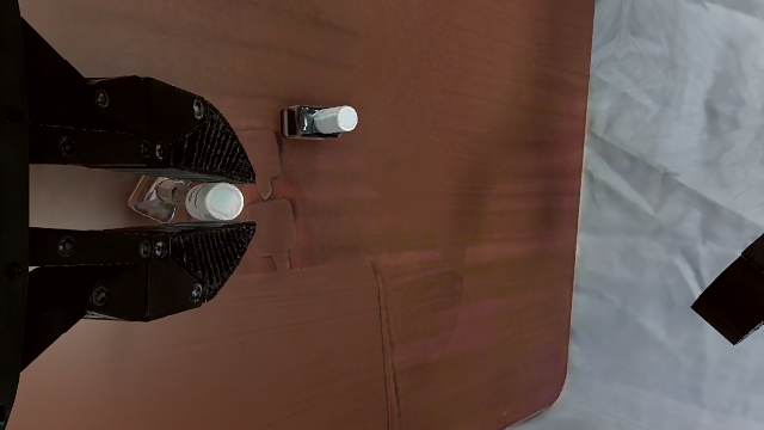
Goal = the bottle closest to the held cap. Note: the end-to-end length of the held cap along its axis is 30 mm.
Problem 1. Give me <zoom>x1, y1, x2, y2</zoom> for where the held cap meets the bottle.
<zoom>130, 130, 250, 250</zoom>
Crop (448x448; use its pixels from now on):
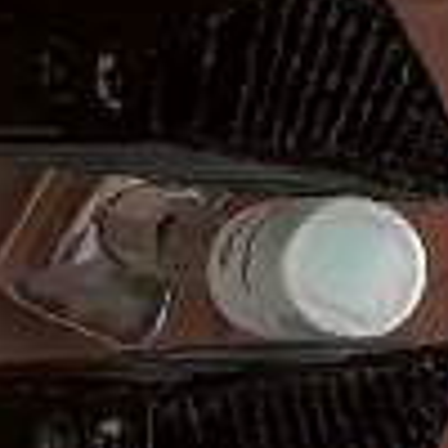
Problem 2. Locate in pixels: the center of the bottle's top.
[189, 238]
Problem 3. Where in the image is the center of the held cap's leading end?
[278, 270]
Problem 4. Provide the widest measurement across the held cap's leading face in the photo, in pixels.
140
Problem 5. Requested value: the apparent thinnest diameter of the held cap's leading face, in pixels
133
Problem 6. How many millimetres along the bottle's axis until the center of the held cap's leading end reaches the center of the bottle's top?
Can't tell exactly from nearly end-on: roughly 23 to 49 mm. A side view would help.
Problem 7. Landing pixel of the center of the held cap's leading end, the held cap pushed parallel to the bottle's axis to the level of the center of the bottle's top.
[205, 250]
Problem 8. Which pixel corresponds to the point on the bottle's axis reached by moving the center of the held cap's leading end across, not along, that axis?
[260, 257]
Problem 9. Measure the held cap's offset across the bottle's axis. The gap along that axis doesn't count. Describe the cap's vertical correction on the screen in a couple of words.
Move it up
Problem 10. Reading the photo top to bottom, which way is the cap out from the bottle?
Toward the bottom
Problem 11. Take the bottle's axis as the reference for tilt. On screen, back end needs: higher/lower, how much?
Lower, 5°
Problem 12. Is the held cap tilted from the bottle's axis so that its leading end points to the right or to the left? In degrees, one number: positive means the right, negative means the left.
0
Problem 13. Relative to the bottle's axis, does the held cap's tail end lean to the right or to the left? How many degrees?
0°
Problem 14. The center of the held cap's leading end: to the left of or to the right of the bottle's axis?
Right
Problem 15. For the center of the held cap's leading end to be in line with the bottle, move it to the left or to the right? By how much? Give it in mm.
1.9 mm left
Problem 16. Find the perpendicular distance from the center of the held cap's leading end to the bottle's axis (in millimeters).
2.6
